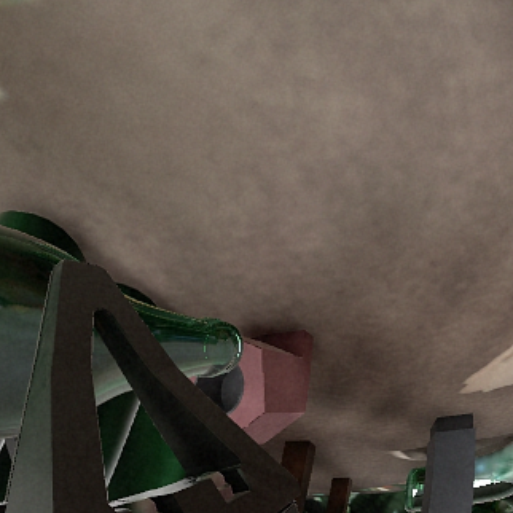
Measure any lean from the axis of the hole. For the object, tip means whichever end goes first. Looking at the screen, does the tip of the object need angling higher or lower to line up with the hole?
Lower
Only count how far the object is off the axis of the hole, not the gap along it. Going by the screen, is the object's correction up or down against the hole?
The correction is down on the screen.
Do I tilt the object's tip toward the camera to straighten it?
Yes.
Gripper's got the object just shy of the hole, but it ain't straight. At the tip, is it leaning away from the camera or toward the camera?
Away
